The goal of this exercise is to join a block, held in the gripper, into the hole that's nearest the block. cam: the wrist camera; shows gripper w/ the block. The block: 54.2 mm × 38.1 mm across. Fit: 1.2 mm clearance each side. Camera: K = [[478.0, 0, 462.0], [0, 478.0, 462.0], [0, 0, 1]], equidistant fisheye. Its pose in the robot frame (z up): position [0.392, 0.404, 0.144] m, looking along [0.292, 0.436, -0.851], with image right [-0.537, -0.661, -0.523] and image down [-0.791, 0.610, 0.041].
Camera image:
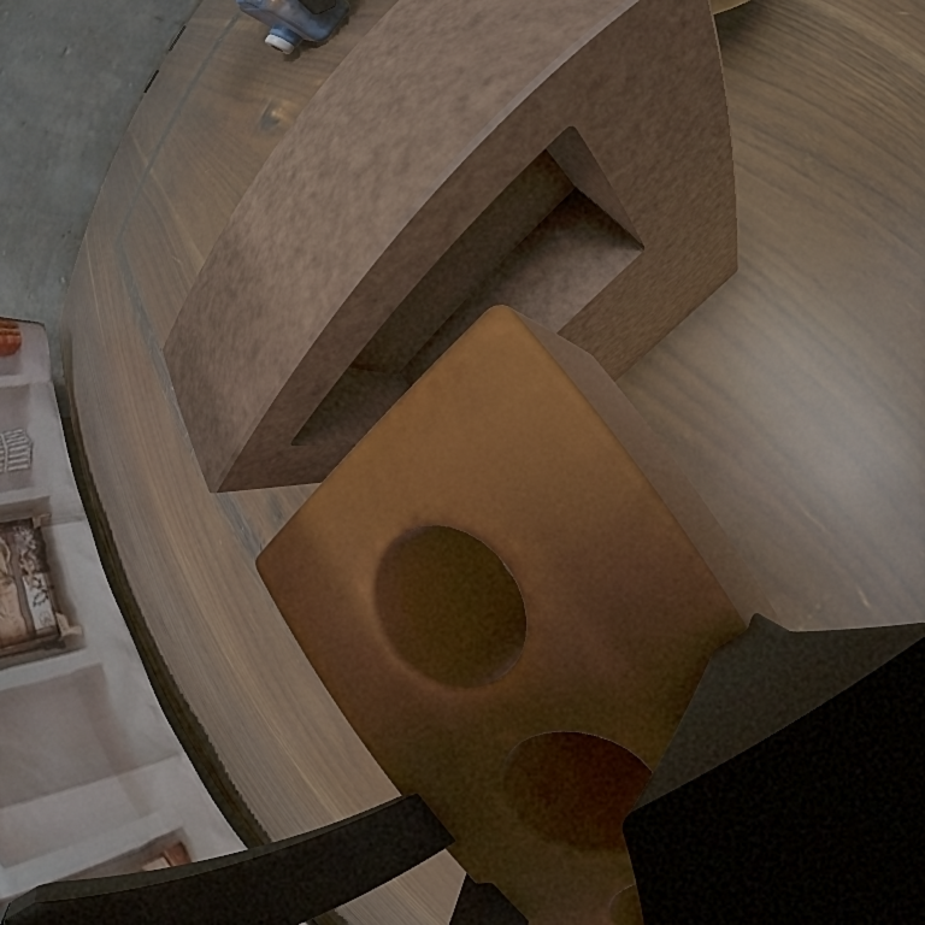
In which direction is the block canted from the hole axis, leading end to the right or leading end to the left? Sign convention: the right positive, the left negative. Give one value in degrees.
0

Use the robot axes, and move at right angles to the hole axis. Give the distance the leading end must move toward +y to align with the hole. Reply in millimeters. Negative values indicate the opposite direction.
-18.9

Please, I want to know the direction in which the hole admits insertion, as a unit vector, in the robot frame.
[1.00, 0.00, 0.00]

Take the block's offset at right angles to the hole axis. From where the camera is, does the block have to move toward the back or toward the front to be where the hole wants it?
front

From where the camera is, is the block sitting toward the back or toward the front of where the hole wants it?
back

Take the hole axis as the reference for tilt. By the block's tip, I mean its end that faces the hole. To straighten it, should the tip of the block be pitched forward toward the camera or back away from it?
The tip should be pitched back away from the camera.

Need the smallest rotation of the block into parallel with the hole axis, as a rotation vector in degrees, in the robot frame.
[0, 3, 1]

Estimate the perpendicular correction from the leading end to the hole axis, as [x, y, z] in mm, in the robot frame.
[0.0, -18.9, -3.5]

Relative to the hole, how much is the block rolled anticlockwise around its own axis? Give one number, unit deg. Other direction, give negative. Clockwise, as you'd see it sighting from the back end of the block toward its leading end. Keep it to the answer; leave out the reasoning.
-1

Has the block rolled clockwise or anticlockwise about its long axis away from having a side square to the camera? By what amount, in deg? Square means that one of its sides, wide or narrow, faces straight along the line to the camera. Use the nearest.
Anticlockwise, 29 degrees

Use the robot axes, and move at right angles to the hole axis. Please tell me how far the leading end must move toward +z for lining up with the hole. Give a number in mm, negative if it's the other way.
-3.5

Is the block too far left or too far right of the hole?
left
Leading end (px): (424, 449)
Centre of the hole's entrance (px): (487, 329)
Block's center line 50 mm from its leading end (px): (609, 714)
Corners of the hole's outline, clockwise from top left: (572, 122), (645, 249), (442, 443), (288, 446)
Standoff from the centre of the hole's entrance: 8.5 mm
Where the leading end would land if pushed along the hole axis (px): (398, 408)
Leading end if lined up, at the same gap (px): (519, 368)
